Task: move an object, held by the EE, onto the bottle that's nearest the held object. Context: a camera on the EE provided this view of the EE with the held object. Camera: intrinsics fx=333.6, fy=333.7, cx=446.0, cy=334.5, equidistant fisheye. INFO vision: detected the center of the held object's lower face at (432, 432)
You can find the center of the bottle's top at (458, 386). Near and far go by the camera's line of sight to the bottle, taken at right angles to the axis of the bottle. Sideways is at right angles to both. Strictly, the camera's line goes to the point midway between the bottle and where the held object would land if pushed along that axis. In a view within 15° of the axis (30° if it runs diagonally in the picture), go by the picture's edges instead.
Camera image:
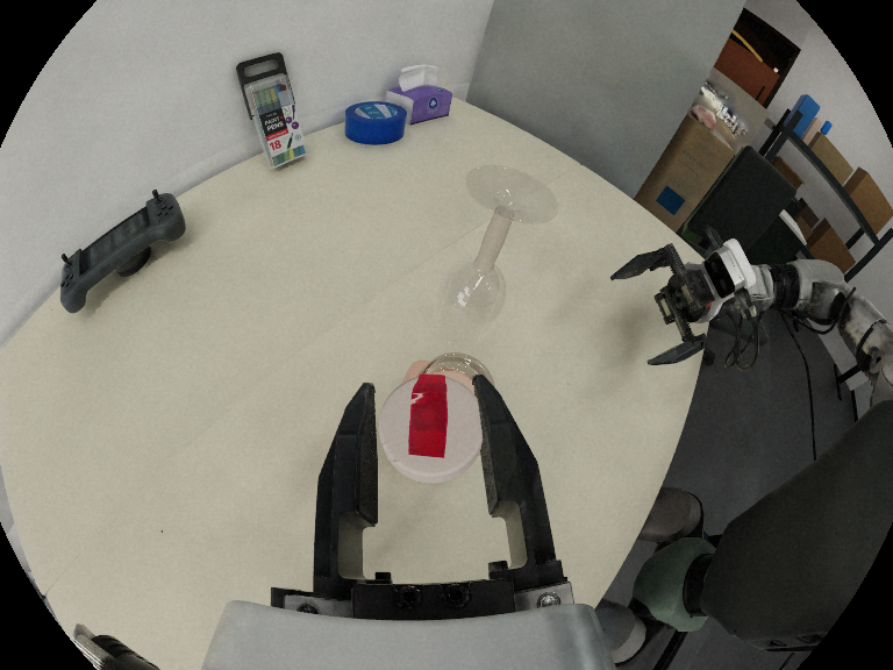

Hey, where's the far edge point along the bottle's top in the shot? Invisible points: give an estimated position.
(475, 357)
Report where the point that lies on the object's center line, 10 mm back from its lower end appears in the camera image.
(431, 426)
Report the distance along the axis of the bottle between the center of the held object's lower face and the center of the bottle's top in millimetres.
10 mm
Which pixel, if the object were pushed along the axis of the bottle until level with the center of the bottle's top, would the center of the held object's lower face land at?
(429, 438)
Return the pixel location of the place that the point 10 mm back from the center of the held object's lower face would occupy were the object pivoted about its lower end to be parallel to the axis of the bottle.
(436, 426)
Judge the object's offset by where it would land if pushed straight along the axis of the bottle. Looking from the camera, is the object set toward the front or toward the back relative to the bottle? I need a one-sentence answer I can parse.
It is set toward the front.
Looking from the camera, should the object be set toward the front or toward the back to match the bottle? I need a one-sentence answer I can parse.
It should be set toward the back.
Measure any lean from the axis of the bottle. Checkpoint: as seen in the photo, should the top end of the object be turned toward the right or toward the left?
right
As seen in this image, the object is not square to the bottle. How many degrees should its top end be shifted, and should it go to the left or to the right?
8 degrees, to the right
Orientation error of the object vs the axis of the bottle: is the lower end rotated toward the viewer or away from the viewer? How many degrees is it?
5 degrees away
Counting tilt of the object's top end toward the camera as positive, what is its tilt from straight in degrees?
5°
